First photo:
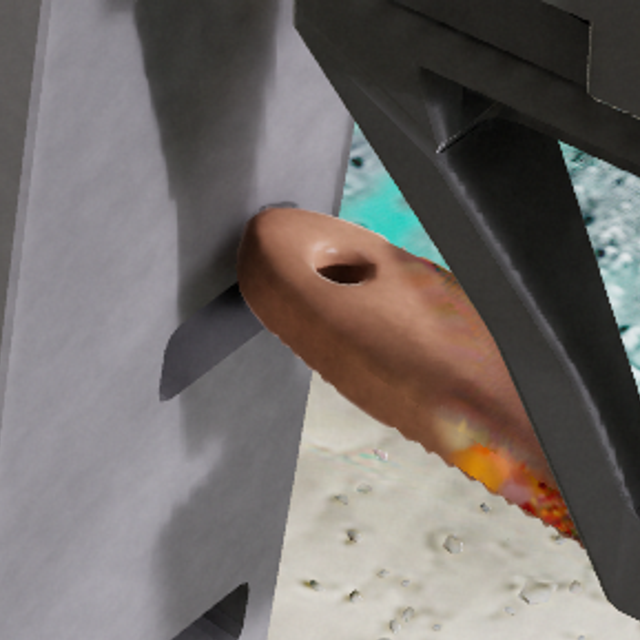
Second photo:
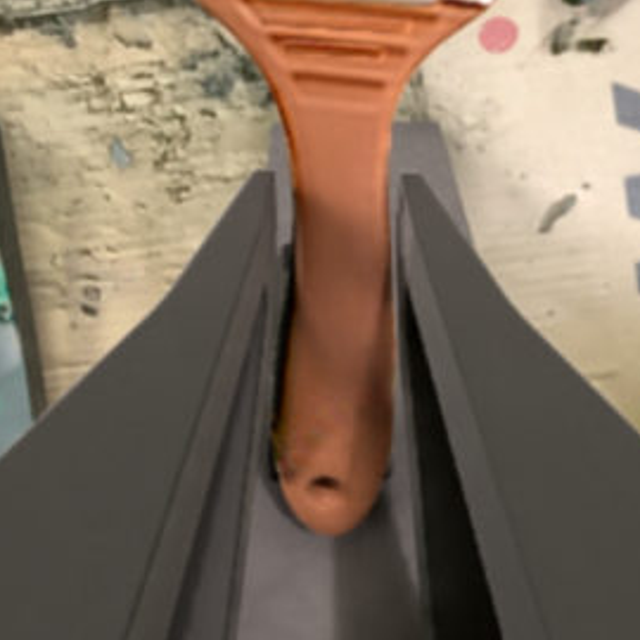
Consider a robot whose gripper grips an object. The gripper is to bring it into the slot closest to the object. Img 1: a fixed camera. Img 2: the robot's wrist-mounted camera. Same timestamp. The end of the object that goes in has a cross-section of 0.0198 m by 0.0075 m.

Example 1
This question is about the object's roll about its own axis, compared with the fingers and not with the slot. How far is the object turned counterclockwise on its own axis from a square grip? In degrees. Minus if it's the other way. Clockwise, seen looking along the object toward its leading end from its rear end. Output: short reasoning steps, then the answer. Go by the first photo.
Across its leading end, its midline runs from [241, 261] to [257, 206]
Square in the fingers, that would run from [244, 259] to [254, 207]
So it's rolled about 6° clockwise
Final answer: -6
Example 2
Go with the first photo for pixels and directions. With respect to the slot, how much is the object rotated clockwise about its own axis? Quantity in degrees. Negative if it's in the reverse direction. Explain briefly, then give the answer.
Across its leading end, its midline runs from [241, 261] to [257, 206]
Matched to the slot, that would run from [244, 259] to [254, 208]
So it's rolled about 8° clockwise
Final answer: +8
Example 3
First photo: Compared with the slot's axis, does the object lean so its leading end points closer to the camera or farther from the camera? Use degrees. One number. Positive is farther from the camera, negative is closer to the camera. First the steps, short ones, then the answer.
Leading end at [249, 234]
30 mm back along its center line: [481, 386]
If it were straight, that would be at [481, 382]
The difference has a component of 1.7 px farther from the camera
At about 3.64 px/mm, that's 1.7 / 3.64 = 0.5 mm
Its rear end leans asin(0.5 / 30) = 1° that way, so its leading end points closer to the camera
Final answer: -1
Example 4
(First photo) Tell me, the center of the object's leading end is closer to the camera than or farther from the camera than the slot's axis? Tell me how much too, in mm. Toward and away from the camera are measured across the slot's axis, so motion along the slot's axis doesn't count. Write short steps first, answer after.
The first photo: leading end at [249, 234], slot at [233, 318]
The second photo: leading end at [329, 518], slot at [329, 453]
Let g be the gap along the axis, d the offset away from the first photo's camera, and s the offset downward in the first photo
s ≈ -8.2 mm
In the first photo it looks -3.3 mm out along the axis: 0.92 g + 0.4 d = -3.3
In the second photo it looks 0.2 mm across the axis (right is positive): -0.7 d + 0.71 s = 0.2
Solving: g = 0.2 mm, d = -8.6 mm
Final answer: Closer, 8.6 mm
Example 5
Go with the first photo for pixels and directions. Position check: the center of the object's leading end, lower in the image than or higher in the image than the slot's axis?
Higher
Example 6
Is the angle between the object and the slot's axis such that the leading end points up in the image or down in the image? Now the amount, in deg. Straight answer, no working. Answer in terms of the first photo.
Up, 1 degree
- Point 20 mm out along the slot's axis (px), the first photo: [384, 416]
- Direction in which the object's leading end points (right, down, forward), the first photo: [-0.79, -0.52, 0.33]
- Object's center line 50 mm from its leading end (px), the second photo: [333, 283]
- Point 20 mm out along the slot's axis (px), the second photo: [331, 373]
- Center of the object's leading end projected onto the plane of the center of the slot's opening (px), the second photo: [329, 519]
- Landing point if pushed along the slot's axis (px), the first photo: [247, 232]
